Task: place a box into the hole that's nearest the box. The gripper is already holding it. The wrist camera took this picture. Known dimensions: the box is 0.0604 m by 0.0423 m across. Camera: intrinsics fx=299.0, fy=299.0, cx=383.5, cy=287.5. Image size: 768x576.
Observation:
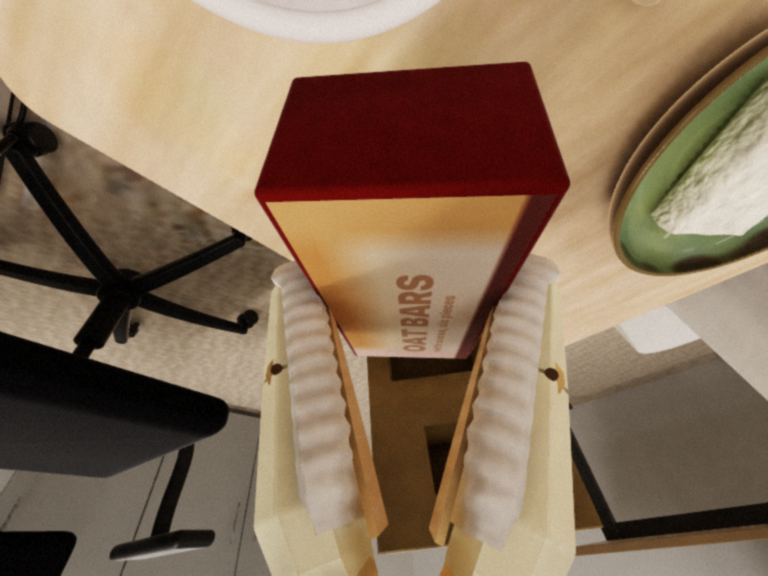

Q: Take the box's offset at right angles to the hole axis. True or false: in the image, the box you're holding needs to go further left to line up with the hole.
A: False
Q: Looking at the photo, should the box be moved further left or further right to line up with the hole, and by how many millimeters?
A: Further right, 13.8 mm
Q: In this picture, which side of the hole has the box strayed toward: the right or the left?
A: It has strayed toward the left.
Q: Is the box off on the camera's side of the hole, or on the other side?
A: the camera's side
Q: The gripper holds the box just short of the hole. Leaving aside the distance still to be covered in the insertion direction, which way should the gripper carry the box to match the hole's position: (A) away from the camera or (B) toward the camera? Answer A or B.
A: A
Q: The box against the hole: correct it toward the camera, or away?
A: away
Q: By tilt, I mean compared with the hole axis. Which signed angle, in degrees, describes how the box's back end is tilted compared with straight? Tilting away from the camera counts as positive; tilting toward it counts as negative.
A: -13°
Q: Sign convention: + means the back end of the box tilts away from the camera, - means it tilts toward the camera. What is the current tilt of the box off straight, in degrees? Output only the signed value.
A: -13
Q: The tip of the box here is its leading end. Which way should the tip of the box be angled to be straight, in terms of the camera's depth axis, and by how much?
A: Toward the camera, 13°
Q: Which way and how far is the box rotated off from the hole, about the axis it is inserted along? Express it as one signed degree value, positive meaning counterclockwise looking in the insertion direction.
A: -9°
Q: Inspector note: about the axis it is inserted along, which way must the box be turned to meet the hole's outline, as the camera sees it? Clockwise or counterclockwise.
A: counterclockwise
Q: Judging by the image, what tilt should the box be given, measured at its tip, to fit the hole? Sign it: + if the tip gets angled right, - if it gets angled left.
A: 2°
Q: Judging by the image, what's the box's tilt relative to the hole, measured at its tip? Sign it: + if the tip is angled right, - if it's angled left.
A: -2°
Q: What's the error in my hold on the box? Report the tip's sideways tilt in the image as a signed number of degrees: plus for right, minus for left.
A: -2°
